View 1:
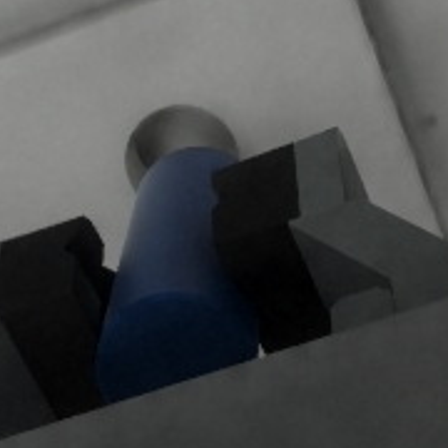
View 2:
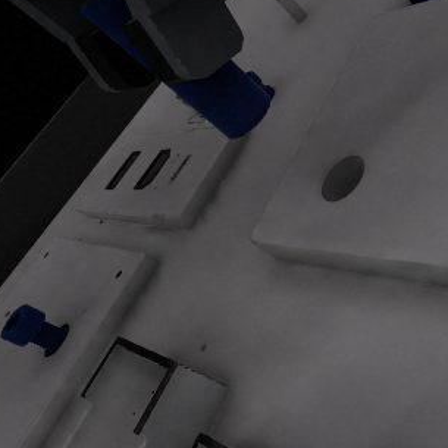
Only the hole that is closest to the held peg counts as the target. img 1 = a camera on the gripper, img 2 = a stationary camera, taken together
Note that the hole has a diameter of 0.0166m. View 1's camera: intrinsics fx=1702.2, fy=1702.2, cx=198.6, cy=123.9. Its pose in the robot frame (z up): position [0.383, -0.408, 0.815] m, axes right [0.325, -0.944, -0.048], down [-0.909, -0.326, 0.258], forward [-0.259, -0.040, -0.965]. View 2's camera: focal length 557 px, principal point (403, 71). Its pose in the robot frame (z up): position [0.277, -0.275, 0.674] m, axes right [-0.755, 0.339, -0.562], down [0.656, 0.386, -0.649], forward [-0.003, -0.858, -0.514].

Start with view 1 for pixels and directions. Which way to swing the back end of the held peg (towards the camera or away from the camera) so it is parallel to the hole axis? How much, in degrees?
Towards, 1°
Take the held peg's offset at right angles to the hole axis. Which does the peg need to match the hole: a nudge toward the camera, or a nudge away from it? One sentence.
It needs a nudge away from the camera.
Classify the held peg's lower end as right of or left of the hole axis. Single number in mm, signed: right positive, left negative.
3.4
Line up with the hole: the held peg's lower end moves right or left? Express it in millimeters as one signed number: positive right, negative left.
-3.4
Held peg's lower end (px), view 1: (199, 206)
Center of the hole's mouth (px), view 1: (182, 161)
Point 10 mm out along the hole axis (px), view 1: (178, 180)
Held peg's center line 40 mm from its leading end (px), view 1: (180, 332)
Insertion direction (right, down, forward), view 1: [0.05, -0.26, 0.96]
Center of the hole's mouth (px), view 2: (342, 177)
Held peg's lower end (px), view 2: (249, 117)
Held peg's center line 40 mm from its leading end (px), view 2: (138, 15)
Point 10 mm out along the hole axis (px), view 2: (322, 159)
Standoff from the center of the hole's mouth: 35.0 mm
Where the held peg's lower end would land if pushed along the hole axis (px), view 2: (327, 184)
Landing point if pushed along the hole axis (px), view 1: (211, 133)
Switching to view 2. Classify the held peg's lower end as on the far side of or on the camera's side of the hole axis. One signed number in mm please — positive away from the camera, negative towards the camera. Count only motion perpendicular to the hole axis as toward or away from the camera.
3.9
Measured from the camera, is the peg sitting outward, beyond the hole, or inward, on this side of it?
Outward
